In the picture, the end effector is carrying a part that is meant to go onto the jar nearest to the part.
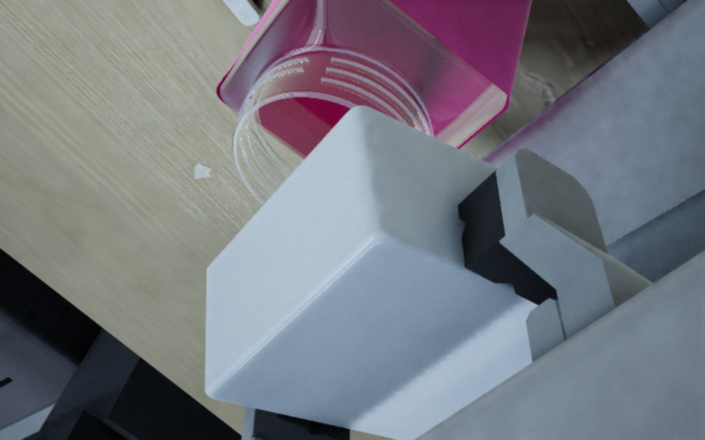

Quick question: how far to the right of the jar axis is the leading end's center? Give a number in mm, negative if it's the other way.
17.8
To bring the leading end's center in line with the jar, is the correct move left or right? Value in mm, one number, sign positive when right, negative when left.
-17.8
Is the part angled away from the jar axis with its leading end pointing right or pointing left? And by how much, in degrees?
21.9 deg left
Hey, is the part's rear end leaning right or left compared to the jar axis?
right
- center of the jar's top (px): (322, 172)
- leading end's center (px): (385, 237)
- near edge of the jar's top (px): (346, 100)
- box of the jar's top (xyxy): [231, 93, 416, 241]
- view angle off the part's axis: 52.1 deg
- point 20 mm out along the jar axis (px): (294, 234)
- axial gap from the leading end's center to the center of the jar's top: 15.4 mm
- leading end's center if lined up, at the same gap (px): (301, 219)
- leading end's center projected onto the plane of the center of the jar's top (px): (401, 188)
